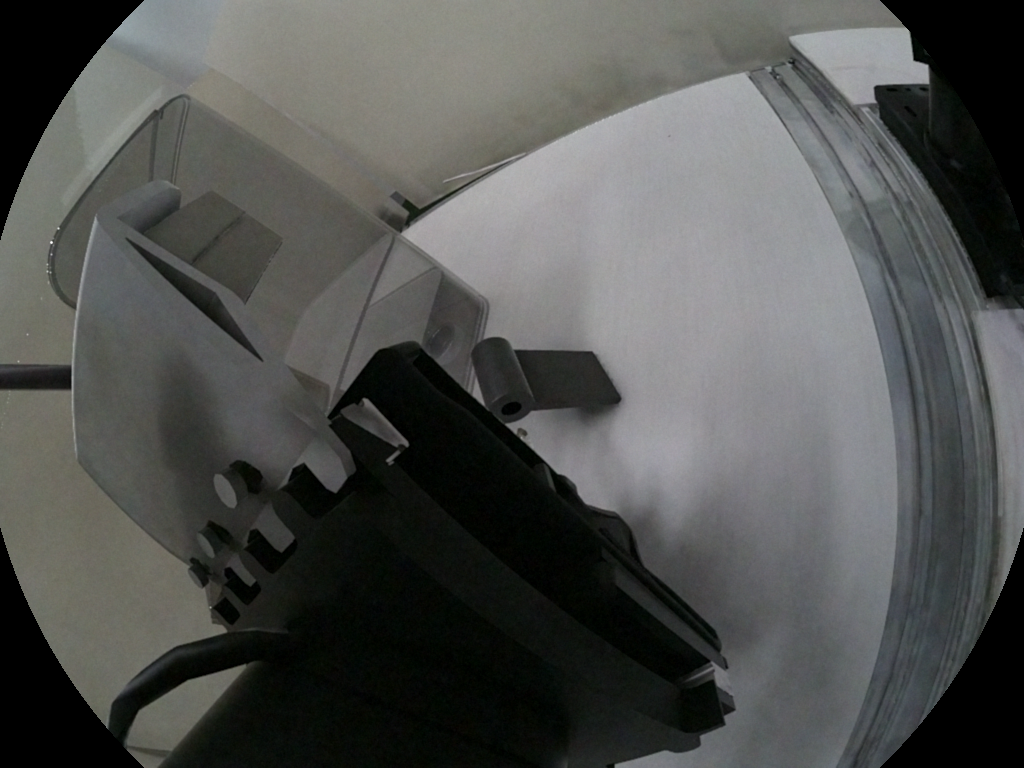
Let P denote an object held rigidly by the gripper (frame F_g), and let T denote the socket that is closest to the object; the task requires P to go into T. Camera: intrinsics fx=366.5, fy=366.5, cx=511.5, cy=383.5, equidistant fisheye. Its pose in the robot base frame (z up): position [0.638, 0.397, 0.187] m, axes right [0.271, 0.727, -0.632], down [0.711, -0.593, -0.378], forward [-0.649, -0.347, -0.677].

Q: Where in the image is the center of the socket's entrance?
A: [511, 408]
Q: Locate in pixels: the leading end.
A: [519, 428]
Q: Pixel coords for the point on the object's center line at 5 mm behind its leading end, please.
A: [522, 436]
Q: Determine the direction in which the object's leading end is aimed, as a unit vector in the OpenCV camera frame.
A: [-0.26, -0.62, 0.74]
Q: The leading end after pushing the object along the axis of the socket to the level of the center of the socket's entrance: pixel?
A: [515, 416]
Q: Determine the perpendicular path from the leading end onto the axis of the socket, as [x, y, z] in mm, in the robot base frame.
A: [0.0, 3.4, 6.9]
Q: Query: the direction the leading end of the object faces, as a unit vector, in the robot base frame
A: [-0.99, -0.07, -0.10]
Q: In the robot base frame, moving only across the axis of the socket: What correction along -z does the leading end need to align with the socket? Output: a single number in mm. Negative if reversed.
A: -6.9
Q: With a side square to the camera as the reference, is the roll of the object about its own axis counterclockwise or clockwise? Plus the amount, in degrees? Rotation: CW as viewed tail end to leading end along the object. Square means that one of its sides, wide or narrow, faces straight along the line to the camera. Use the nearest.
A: Hard to tell from this view: probably between 46.0 degrees clockwise and 13.0 degrees clockwise. I'd look again from closer, or from another side.
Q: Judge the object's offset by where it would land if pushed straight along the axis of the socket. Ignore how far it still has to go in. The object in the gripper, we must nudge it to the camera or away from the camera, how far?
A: To the camera, 7.7 mm.
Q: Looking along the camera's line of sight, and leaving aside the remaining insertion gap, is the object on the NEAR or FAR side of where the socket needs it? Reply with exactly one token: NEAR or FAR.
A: FAR
